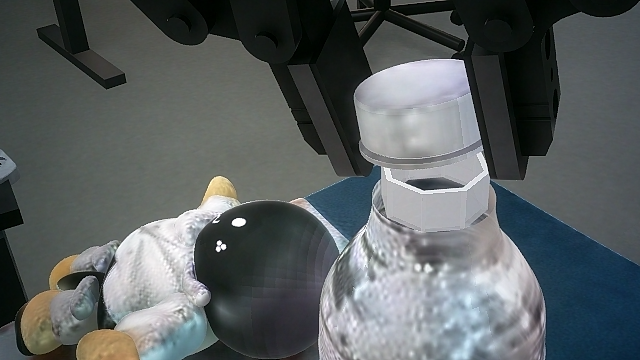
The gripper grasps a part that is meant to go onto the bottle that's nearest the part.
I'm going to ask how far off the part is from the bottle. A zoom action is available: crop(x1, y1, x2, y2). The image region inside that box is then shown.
crop(300, 0, 550, 250)
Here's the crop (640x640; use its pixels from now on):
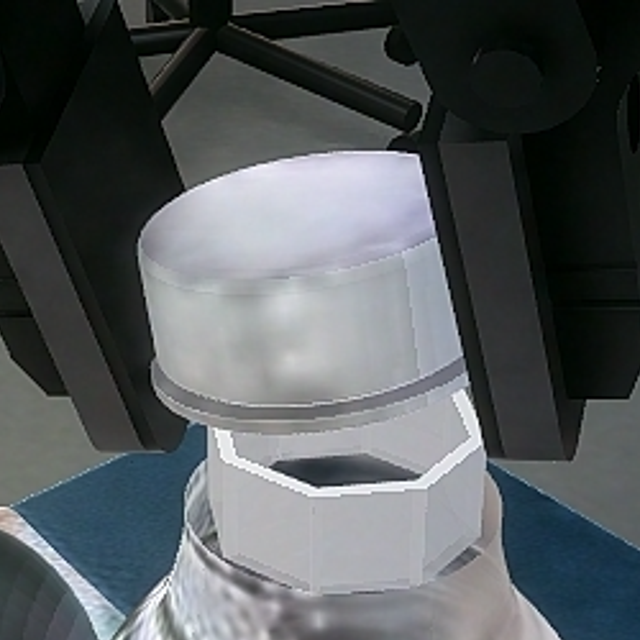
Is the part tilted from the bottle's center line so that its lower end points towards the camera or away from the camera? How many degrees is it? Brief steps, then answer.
If it were straight, the part would be seen about 60° from end-on
It's seen about 66° from end-on
Its tail end leans 66 - 60 = 6° away from the camera, so its lower end points towards the camera
=> Towards, 6 degrees
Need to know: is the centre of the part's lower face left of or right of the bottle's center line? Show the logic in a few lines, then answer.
Lower end at [326, 354], bottle at [344, 420]
Gap along the axis ≈ 7.7 mm
Pushed straight on, it lands at [325, 427]
Its miss has a component of 18.8 px left
Scale that way ≈ 11.02 px/mm
Offset = 18.8 / 11.02 = 1.7 mm
=> Left
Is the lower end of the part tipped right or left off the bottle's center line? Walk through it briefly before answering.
Lower end at [326, 354]
10 mm back along its center line: [311, 250]
If it were straight, that would be at [328, 254]
The difference has a component of 17.0 px left
At about 11.61 px/mm, that's 17.0 / 11.61 = 1.5 mm
Its tail end leans asin(1.5 / 10) = 9° that way, so its lower end points right
=> Right
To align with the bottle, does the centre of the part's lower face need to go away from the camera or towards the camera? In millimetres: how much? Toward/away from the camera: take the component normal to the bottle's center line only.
Away, 1.3 mm
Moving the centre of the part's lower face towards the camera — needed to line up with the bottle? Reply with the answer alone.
No
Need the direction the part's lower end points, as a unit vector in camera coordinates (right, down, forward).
[0.19, 0.88, 0.44]
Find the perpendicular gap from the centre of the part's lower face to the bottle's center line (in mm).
2.2 mm
